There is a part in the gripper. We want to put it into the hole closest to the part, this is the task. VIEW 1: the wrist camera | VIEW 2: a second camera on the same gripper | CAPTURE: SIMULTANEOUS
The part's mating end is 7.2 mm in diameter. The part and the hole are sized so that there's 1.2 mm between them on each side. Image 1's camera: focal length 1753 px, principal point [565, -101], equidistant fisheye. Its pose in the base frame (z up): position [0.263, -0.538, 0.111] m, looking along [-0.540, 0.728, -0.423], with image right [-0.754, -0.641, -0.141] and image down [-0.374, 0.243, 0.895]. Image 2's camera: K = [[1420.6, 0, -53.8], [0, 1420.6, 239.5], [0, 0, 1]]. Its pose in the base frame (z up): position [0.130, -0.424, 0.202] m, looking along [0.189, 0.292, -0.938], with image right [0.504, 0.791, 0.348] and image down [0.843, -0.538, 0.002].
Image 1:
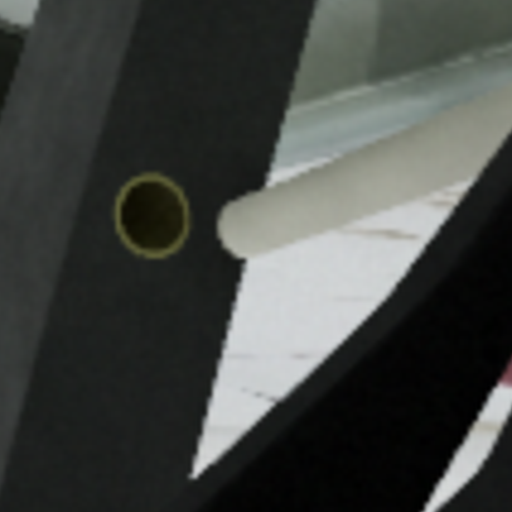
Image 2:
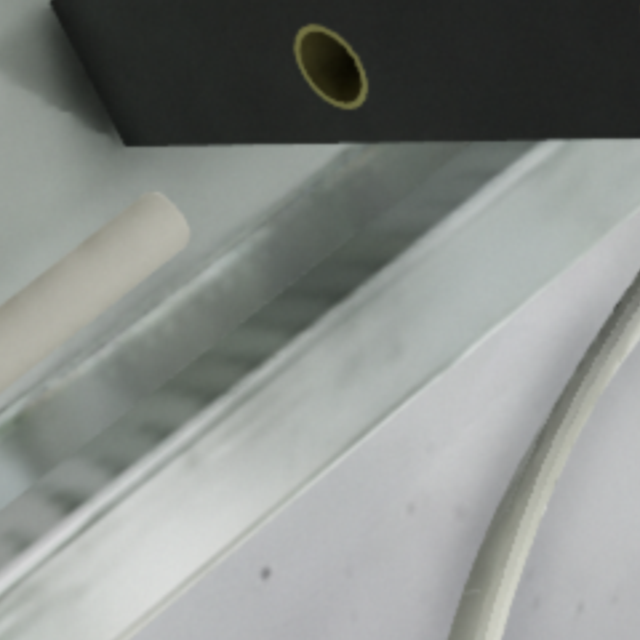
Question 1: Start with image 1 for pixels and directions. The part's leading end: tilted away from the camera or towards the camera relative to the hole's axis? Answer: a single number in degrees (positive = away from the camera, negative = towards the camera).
1.5
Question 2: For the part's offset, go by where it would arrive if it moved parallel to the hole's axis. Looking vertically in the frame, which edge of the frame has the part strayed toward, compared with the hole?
The bottom edge
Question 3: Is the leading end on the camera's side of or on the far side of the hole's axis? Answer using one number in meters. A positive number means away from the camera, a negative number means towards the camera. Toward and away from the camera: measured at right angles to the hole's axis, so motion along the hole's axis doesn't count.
-0.004
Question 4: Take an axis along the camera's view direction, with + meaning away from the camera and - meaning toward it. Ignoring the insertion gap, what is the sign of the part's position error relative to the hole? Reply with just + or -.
-
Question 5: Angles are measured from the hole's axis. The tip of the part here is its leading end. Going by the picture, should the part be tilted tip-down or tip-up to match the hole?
tip-up
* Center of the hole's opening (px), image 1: [152, 216]
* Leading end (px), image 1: [243, 229]
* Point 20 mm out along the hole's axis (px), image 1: [225, 201]
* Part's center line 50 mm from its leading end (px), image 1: [484, 134]
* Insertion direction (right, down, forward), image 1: [-0.64, 0.24, 0.73]
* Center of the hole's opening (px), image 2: [330, 67]
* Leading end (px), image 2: [170, 215]
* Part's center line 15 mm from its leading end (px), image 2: [64, 299]
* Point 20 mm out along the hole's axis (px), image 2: [204, 156]
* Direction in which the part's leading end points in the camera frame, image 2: [0.78, -0.59, 0.21]
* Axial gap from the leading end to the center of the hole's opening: 0.030 m
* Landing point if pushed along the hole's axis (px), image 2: [364, 76]
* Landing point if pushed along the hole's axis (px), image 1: [132, 248]
